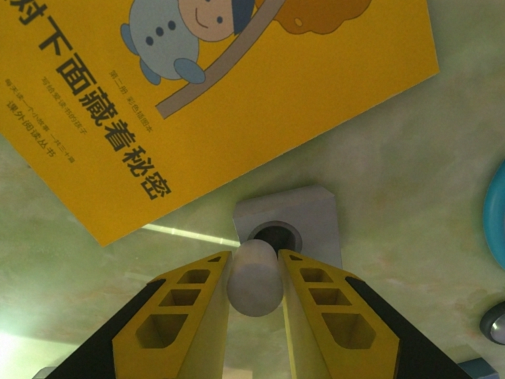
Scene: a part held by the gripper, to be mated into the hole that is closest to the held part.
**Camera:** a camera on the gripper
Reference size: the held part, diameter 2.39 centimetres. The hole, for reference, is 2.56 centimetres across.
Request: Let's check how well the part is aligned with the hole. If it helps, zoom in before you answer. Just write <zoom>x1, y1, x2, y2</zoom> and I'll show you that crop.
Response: <zoom>180, 200, 310, 330</zoom>
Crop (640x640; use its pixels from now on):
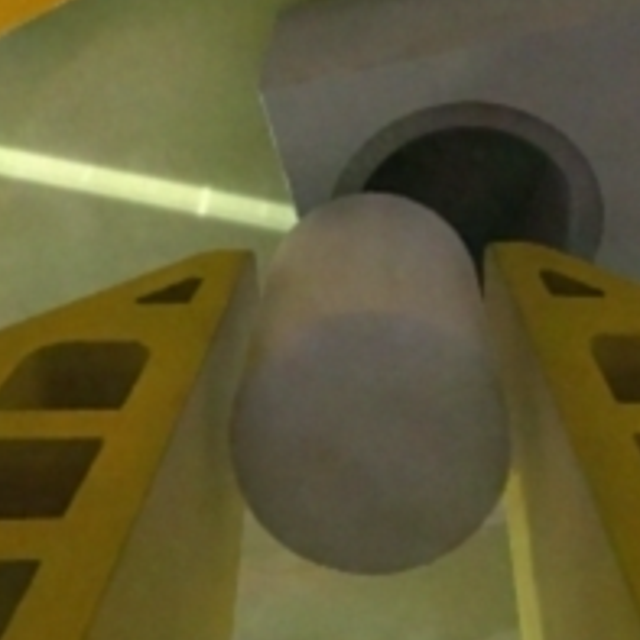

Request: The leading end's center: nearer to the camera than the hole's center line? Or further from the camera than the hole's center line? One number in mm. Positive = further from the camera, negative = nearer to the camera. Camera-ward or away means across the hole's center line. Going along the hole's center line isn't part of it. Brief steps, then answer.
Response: Leading end at x=371, y=296, hole at x=465, y=225
Gap along the axis ≈ 3.2 mm
Pushed straight in, it lands at x=371, y=277
Its miss has a component of 43.1 px further from the camera
Scale that way ≈ 7.37 px/mm
Offset = 43.1 / 7.37 = 5.8 mm
Answer: 5.8

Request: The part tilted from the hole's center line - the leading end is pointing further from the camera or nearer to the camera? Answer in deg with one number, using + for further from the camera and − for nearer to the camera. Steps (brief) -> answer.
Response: Leading end at x=371, y=296
20 mm back along its center line: x=370, y=404
If it were straight, that would be at x=374, y=446
The difference has a component of 38.5 px nearer to the camera
At about 8.86 px/mm, that's 38.5 / 8.86 = 4.3 mm
Its rear end leans asin(4.3 / 20) = 12° that way, so its leading end points further from the camera
Answer: 12
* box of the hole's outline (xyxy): [353, 125, 577, 318]
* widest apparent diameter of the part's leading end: 212 px
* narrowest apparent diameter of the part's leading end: 203 px
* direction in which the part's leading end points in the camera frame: [0.02, -0.07, 1.00]
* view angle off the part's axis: 27°
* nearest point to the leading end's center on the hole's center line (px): x=469, y=243
